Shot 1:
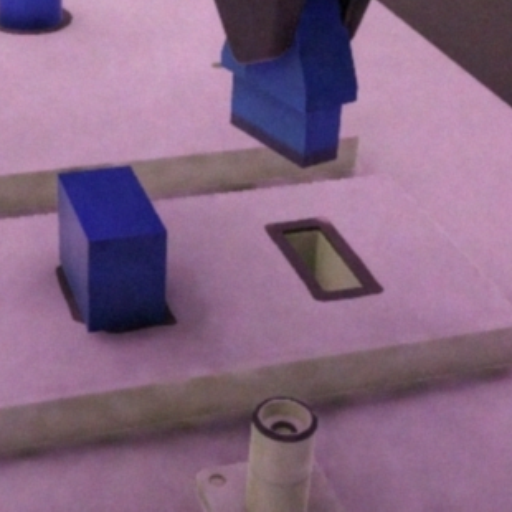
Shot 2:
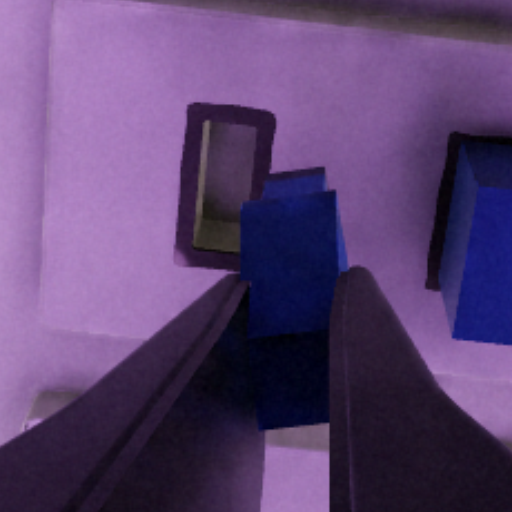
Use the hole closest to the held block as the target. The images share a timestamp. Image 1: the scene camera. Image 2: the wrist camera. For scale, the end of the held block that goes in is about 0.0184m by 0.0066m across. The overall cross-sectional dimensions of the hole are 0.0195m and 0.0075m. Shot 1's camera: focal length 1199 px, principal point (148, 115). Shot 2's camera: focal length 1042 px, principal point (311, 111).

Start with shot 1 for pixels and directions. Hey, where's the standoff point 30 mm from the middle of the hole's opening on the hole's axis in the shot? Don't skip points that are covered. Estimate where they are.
(340, 97)
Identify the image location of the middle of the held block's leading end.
(282, 140)
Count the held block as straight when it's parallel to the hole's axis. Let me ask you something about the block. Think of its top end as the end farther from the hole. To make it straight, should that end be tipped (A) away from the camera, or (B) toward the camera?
B
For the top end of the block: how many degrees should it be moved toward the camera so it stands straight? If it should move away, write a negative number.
+2°
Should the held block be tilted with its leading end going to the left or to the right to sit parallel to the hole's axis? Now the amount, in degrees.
1° left
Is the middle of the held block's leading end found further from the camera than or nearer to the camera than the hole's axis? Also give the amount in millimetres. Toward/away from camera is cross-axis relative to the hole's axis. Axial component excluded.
10.2 mm nearer
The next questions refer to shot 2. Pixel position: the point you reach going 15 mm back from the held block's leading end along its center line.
(303, 315)
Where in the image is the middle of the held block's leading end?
(308, 244)
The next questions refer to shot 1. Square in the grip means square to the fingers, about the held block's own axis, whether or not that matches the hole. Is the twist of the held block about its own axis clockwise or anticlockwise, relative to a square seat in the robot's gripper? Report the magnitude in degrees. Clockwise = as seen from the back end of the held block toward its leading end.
4° anticlockwise
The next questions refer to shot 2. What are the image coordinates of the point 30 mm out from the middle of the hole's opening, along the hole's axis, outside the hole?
(195, 292)
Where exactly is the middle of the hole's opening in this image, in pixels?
(223, 189)
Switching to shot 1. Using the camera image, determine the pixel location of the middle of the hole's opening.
(322, 257)
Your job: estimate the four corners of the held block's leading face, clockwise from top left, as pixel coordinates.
(229, 123), (263, 114), (337, 159), (302, 168)
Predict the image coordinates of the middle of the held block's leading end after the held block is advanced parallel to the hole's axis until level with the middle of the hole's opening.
(268, 285)
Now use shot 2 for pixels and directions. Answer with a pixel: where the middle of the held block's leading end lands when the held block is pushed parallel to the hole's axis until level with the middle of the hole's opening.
(314, 161)
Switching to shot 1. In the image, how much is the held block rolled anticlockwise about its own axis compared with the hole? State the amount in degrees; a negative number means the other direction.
+16
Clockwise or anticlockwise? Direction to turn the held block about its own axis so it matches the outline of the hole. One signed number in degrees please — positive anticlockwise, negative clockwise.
-16
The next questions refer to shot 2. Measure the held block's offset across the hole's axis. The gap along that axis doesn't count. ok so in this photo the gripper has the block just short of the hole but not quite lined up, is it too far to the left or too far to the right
too far to the right
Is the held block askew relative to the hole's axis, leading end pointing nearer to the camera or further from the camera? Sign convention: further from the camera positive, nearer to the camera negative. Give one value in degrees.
-2
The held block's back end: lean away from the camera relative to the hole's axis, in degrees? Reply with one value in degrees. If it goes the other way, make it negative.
+2
